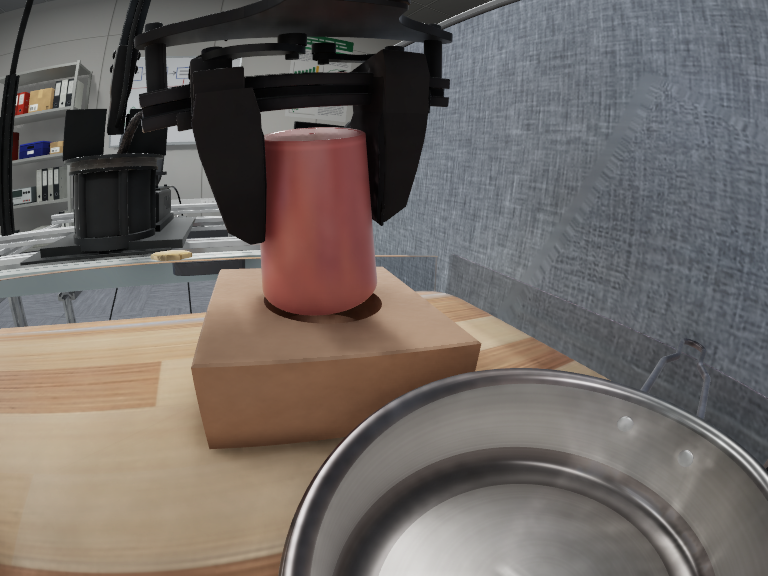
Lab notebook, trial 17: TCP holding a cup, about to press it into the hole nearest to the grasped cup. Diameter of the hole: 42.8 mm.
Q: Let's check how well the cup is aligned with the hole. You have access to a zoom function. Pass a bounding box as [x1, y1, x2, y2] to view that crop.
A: [190, 40, 500, 350]
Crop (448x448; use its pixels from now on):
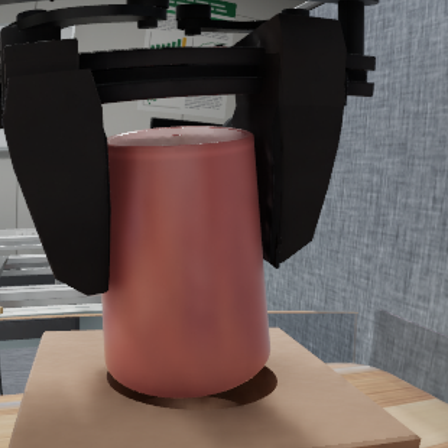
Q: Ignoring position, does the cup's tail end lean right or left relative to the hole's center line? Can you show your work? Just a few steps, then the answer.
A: Leading end at (187, 348)
50 mm back along its center line: (177, 147)
If it were straight, that would be at (199, 146)
The difference has a component of 20.3 px left
At about 4.44 px/mm, that's 20.3 / 4.44 = 4.6 mm
Its tail end leans asin(4.6 / 50) = 5° that way, so its leading end points right
Answer: left
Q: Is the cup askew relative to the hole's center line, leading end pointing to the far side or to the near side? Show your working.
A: If it were straight, the cup would be seen about 73° from end-on
It's seen about 58° from end-on
Its tail end leans 73 - 58 = 15° to the near side, so its leading end points to the far side
Answer: far side
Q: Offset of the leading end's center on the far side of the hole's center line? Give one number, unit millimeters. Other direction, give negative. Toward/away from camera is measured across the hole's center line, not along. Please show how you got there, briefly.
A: Leading end at (187, 348), hole at (192, 374)
Gap along the axis ≈ 5.8 mm
Pushed straight in, it lands at (186, 369)
Its miss has a component of 4.7 px to the far side
Scale that way ≈ 1.35 px/mm
Offset = 4.7 / 1.35 = 3.5 mm
Answer: +3.5
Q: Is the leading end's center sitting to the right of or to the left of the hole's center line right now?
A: left
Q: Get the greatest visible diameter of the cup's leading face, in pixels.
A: 166 px
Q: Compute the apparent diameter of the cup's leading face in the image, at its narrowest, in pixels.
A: 88 px
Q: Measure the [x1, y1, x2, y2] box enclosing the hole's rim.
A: [106, 348, 277, 409]
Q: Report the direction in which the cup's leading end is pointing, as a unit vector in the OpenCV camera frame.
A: [-0.03, 0.84, 0.54]
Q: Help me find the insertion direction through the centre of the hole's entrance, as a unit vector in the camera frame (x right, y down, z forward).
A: [-0.09, 0.95, 0.31]
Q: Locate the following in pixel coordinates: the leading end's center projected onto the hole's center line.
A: (192, 352)
